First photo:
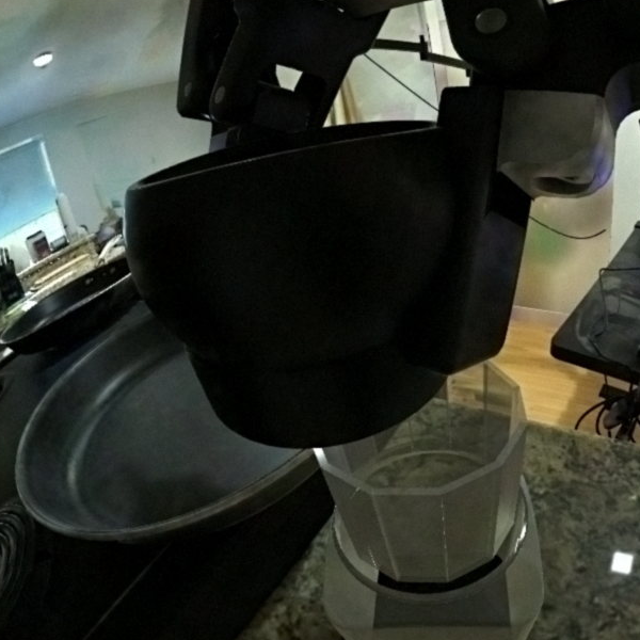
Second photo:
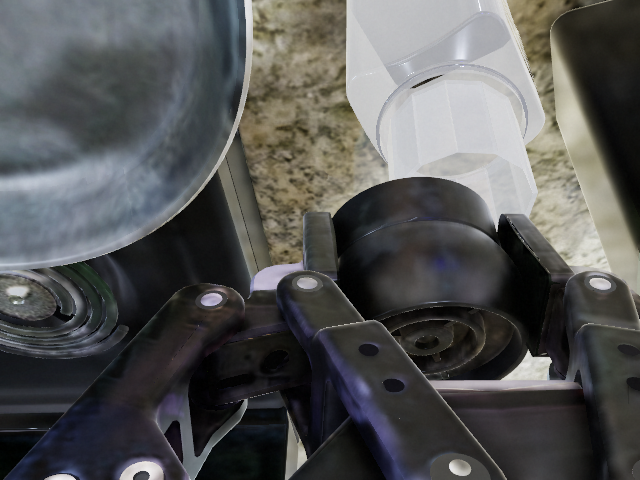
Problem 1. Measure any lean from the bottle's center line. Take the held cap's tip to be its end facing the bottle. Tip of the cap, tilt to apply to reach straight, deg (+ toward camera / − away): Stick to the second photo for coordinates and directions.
-2°
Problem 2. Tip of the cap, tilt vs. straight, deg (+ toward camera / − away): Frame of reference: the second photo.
2°
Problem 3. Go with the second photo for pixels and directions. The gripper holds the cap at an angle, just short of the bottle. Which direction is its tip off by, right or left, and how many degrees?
Left, 4 degrees
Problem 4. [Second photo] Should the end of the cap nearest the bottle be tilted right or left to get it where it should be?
right
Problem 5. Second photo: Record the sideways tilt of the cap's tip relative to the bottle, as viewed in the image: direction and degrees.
Left, 4°
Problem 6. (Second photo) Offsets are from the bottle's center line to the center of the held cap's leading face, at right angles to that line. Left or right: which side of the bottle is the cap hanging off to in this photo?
left
